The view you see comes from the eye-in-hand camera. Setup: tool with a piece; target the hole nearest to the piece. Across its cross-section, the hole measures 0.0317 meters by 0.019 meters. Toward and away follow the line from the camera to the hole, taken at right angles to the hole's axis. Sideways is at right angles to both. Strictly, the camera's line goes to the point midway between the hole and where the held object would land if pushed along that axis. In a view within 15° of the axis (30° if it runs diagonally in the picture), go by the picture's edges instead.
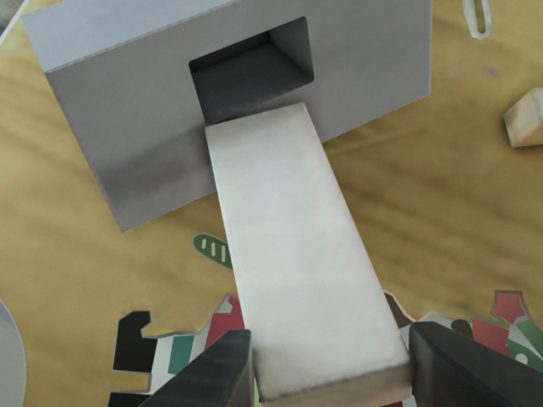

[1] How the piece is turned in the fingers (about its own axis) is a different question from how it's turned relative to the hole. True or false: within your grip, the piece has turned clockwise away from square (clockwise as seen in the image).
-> False
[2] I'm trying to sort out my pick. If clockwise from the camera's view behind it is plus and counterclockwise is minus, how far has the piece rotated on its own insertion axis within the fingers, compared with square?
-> -8°
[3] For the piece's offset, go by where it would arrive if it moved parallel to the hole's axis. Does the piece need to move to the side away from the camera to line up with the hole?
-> No
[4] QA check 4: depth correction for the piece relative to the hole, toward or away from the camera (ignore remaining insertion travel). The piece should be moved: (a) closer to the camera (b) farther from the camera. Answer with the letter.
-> a
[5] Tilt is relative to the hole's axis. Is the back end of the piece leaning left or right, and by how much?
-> Left, 14°
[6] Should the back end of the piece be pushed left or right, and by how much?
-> Right, 14°
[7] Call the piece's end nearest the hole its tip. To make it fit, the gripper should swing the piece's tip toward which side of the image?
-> Left
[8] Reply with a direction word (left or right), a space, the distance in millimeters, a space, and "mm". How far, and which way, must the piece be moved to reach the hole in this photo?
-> right 10.0 mm
